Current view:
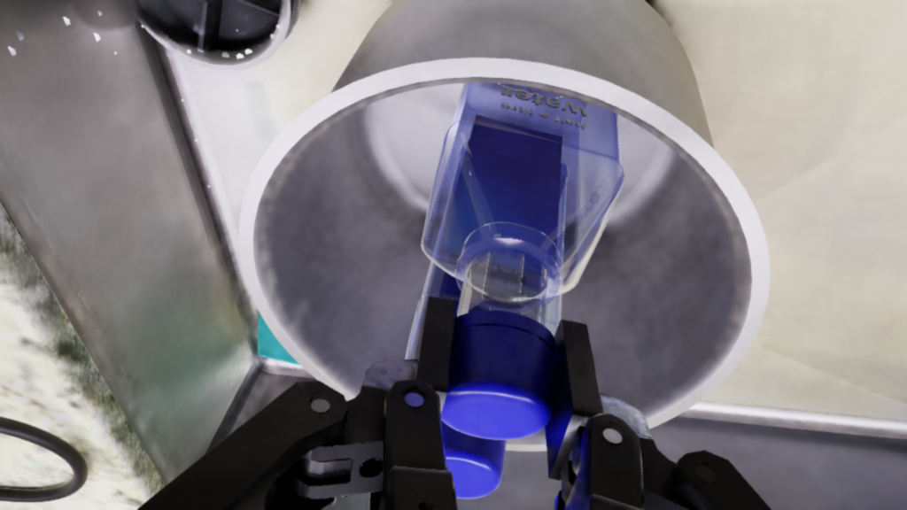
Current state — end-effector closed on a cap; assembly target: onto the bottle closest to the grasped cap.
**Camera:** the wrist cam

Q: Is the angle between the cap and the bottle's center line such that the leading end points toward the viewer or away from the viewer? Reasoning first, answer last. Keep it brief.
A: Leading end at [498, 342]
20 mm back along its center line: [491, 409]
If it were straight, that would be at [490, 401]
The difference has a component of 8.4 px away from the viewer
At about 2.37 px/mm, that's 8.4 / 2.37 = 3.5 mm
Its rear end leans asin(3.5 / 20) = 10° that way, so its leading end points toward the viewer
=> Toward
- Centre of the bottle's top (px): [500, 329]
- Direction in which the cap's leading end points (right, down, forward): [0.12, -0.77, 0.62]
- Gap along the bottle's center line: 5.3 mm
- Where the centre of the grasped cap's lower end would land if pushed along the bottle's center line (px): [500, 328]
